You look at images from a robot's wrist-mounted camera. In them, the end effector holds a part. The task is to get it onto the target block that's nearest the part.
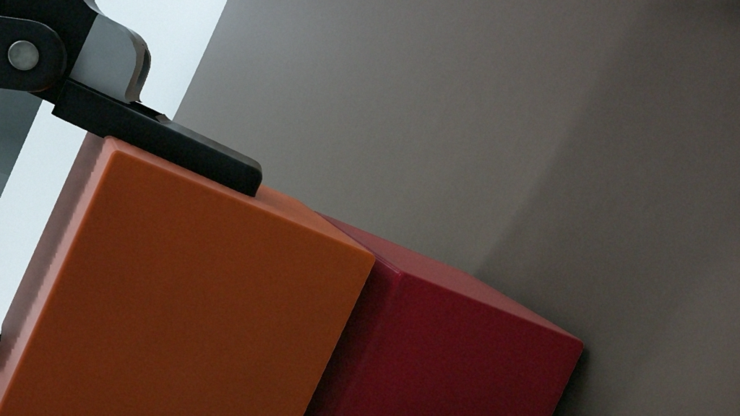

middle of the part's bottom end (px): (284, 332)
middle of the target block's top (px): (300, 342)
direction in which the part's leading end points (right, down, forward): [0.83, 0.36, 0.42]
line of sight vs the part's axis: 68 deg
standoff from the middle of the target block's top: 3 mm
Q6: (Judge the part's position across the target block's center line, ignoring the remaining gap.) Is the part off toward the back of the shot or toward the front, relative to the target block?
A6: Toward the back
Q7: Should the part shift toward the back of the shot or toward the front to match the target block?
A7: Toward the front
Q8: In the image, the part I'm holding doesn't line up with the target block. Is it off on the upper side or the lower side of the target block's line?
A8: upper
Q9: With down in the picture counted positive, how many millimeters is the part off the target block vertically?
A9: -1 mm
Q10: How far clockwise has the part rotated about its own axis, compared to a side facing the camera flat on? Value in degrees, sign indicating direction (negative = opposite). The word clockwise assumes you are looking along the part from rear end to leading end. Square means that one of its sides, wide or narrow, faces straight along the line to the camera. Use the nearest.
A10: 14
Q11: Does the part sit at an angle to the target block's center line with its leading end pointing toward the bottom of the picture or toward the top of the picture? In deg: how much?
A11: 1 deg down
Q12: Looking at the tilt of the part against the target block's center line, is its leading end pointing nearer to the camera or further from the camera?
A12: nearer
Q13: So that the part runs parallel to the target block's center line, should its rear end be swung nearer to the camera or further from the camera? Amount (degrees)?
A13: 3 deg nearer
